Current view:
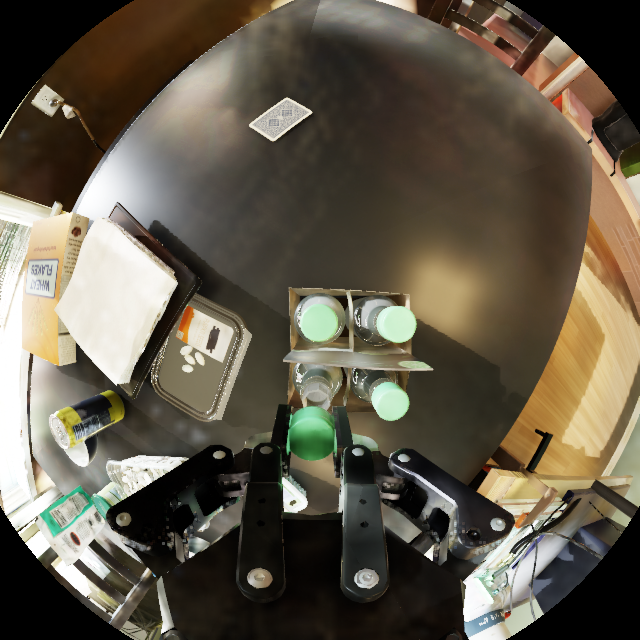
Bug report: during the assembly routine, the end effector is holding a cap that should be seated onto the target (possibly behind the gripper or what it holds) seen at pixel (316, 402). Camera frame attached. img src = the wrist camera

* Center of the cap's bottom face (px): [312, 426]
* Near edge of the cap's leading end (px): [313, 405]
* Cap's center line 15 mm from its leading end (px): [311, 437]
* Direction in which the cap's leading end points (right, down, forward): [-0.02, 0.01, 1.00]
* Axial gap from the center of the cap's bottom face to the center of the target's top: 38.4 mm
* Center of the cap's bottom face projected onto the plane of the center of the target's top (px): [314, 402]
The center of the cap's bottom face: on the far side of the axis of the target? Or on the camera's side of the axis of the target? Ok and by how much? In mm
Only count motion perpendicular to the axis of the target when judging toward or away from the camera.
0.0 mm
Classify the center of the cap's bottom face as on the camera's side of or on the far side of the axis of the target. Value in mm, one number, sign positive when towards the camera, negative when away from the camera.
0.0
